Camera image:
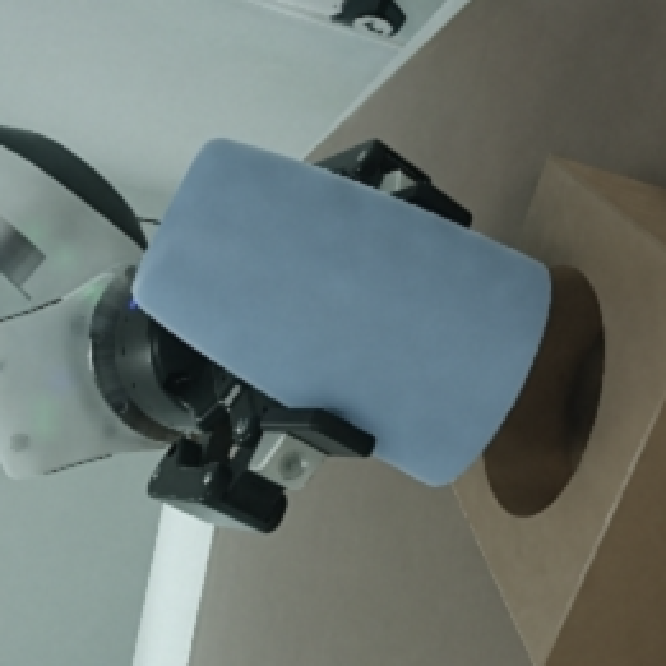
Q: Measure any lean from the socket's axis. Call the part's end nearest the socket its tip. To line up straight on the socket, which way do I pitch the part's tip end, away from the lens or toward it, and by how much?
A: Away from the lens, 5°
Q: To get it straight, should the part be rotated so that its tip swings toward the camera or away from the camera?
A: Away from the camera
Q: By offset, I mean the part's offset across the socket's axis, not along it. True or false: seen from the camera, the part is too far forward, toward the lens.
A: True
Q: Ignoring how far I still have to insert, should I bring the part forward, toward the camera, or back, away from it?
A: I should bring it back.
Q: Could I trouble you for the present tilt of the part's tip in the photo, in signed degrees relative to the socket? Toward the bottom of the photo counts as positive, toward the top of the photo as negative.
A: +14°
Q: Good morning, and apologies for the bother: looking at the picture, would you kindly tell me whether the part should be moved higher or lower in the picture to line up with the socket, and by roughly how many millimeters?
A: Lower, by 1.7 mm
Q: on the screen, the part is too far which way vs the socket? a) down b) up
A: b
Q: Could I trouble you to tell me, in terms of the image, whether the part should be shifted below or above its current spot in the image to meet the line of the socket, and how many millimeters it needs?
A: Below, 1.7 mm
